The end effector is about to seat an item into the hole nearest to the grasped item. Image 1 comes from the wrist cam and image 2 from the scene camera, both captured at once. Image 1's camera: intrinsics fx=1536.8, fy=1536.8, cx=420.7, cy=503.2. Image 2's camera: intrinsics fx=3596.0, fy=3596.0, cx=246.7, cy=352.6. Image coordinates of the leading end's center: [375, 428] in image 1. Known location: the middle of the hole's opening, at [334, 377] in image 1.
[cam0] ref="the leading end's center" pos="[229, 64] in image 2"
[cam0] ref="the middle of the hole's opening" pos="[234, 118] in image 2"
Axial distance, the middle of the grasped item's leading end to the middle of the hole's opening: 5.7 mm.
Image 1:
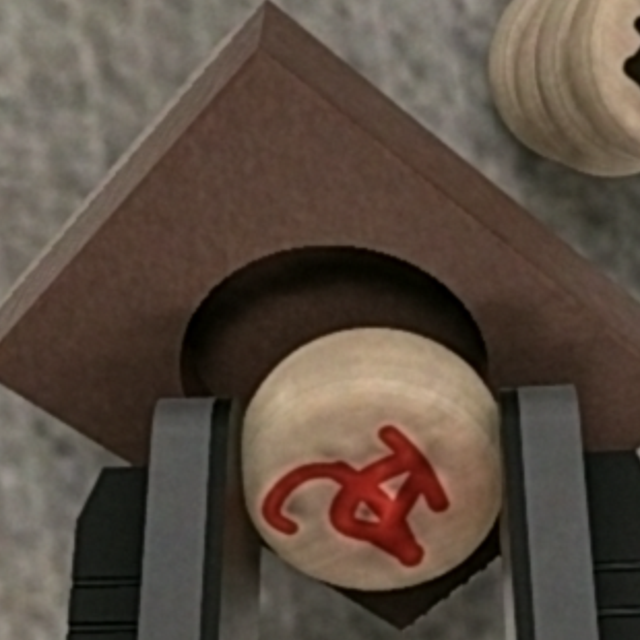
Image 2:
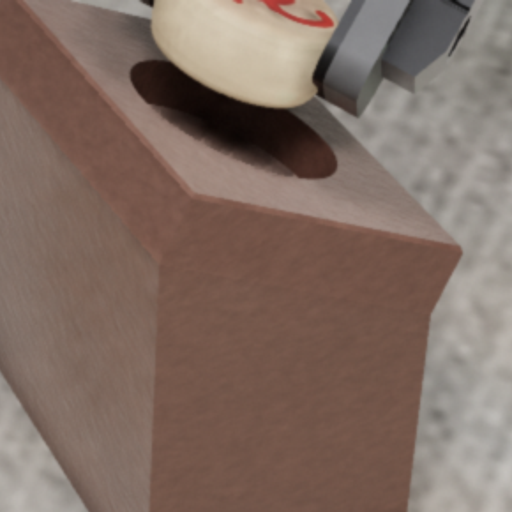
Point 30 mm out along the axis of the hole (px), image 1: [319, 593]
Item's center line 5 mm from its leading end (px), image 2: [244, 32]
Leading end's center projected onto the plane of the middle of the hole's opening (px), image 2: [211, 101]
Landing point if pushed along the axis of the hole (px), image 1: [376, 391]
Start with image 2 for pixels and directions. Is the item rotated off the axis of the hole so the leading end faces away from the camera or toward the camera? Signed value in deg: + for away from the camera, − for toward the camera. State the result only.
5
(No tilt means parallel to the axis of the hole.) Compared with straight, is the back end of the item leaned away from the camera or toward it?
Toward the camera
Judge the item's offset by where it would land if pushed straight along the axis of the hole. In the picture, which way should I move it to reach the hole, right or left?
right
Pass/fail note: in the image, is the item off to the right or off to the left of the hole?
Off to the left
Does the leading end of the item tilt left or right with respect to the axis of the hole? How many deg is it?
Right, 1°
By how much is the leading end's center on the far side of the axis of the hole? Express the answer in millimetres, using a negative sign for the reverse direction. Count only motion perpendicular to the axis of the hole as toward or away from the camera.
2.4
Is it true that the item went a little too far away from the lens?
Yes
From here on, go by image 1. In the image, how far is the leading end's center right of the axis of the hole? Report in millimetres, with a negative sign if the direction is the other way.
4.2
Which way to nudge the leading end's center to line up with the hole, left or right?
Left
